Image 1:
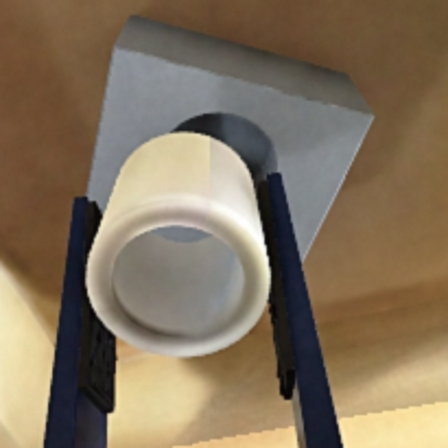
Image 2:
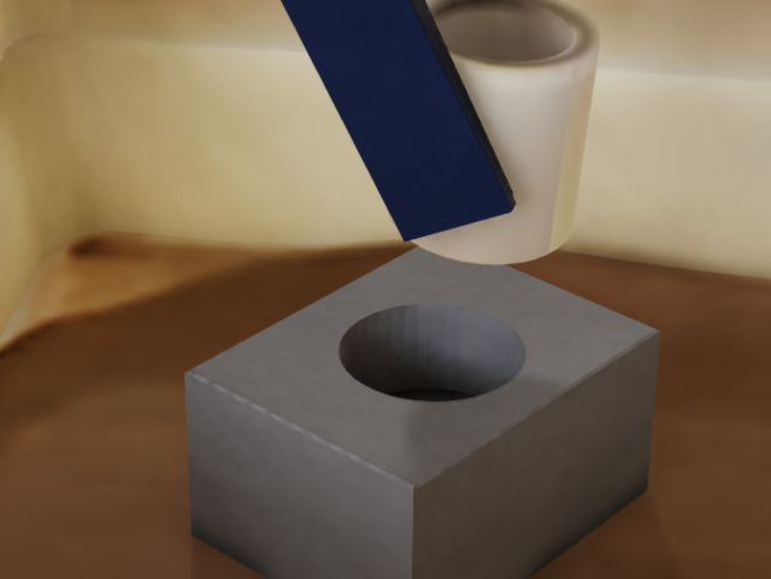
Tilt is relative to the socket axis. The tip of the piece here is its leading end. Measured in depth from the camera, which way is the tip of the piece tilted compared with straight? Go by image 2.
Away from the camera

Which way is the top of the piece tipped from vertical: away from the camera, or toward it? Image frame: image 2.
toward

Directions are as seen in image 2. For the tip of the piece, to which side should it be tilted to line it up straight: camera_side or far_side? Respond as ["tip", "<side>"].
["tip", "camera_side"]

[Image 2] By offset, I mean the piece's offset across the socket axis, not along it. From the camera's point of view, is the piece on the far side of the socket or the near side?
The far side

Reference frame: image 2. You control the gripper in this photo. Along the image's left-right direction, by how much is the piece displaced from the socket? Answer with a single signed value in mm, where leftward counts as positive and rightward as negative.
-10.1 mm

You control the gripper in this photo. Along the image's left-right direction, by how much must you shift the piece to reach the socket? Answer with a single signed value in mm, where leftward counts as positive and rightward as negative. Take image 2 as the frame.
+10.1 mm

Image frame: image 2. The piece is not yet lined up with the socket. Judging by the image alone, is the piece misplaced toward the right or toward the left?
Toward the right

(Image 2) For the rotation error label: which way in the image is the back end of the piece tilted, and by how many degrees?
Right, 4°

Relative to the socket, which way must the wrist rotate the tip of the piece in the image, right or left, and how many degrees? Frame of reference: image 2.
Right, 4 degrees
